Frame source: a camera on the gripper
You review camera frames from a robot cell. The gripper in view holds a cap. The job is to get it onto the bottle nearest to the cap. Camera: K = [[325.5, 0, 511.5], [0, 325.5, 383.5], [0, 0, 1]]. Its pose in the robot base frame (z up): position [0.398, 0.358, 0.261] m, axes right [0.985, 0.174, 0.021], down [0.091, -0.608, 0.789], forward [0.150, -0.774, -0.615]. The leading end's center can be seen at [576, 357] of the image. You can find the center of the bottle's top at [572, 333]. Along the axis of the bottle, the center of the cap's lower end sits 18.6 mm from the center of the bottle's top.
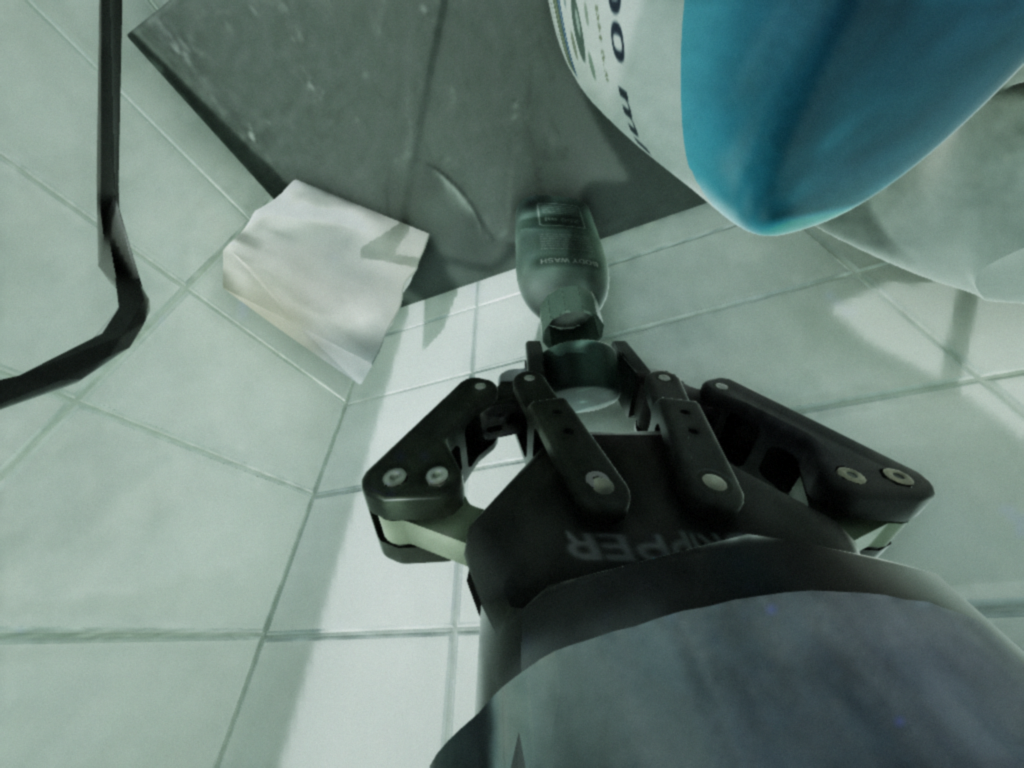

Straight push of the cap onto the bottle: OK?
No. Swing the cap's rear end 4 deg to the right and 12 deg nearer to the camera, pivoting on its leading end. Shift the cap 1.8 mm further from the camera. Then slide it straight on.
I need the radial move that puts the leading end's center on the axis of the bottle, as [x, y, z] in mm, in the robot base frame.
[1.1, -1.5, 0.0]
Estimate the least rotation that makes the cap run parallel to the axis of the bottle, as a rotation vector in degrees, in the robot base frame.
[-12, -1, 0]
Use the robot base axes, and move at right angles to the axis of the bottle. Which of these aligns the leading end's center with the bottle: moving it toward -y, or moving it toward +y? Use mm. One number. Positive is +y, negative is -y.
-1.5
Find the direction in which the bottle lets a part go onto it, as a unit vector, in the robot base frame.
[0.00, 0.00, -1.00]
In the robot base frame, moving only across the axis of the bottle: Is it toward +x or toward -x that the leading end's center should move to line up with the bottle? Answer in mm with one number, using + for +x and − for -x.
1.1
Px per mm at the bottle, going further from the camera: 1.3
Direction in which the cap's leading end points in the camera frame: [0.00, -0.90, 0.43]
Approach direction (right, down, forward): [-0.02, -0.79, 0.61]
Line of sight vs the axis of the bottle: 45 deg
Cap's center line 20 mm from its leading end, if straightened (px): [582, 389]
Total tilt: 13 deg
